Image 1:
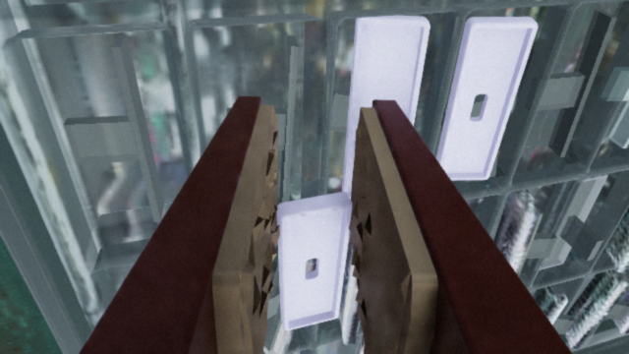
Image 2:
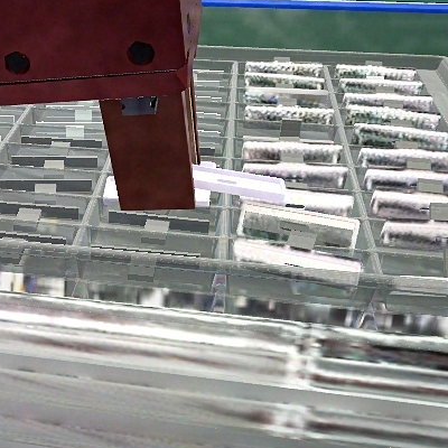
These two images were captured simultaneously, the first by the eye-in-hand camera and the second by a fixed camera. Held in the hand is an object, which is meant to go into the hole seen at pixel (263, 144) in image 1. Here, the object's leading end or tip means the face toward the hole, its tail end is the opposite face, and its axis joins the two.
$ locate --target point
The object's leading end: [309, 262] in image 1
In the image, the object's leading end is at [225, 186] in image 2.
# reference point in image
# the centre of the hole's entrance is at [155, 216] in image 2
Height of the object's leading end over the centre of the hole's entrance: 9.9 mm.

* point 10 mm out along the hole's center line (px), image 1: [277, 177]
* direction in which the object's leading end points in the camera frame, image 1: [-0.27, -0.67, 0.69]
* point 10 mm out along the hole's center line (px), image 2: [157, 187]
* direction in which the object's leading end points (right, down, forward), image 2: [-0.09, 0.86, 0.51]
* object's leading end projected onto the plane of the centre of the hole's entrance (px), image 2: [222, 214]
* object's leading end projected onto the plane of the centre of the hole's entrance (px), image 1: [295, 227]
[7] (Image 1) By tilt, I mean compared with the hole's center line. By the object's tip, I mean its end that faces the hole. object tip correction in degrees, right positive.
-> -2.8
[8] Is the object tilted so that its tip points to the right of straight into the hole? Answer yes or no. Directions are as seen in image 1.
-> yes
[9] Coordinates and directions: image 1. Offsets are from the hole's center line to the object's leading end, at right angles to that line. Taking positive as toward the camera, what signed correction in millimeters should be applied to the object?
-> +21.8 mm
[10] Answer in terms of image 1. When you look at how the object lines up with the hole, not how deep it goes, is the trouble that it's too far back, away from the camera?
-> Yes
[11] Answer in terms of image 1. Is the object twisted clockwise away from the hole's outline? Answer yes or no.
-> No
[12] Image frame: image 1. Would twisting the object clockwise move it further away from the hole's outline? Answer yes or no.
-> No
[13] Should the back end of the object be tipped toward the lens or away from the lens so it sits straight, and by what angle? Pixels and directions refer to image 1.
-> Toward the lens, 5.9°
